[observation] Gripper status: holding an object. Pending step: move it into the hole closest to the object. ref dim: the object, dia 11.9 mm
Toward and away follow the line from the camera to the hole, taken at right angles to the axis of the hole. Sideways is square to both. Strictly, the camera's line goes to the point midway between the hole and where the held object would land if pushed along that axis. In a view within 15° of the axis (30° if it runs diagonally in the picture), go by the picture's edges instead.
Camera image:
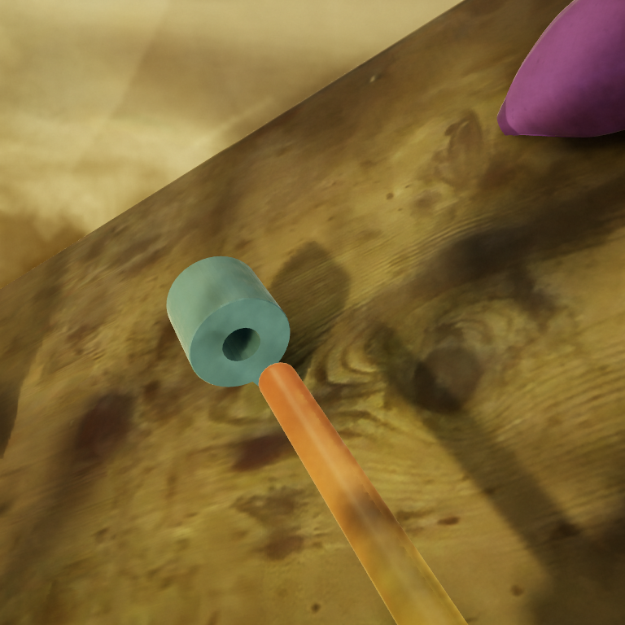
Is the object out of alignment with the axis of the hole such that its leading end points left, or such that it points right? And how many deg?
0°
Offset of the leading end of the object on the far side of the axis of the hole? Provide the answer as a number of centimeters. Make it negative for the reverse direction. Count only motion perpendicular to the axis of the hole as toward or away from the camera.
-1.05
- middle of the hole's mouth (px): (241, 344)
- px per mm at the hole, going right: 2.8
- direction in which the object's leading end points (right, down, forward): [-0.42, -0.52, 0.74]
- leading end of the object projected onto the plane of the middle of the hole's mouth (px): (239, 319)
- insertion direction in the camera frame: [-0.42, -0.51, 0.75]
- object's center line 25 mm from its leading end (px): (308, 429)
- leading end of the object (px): (274, 374)
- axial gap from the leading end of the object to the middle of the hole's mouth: 3.24 cm
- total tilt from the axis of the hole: 1°
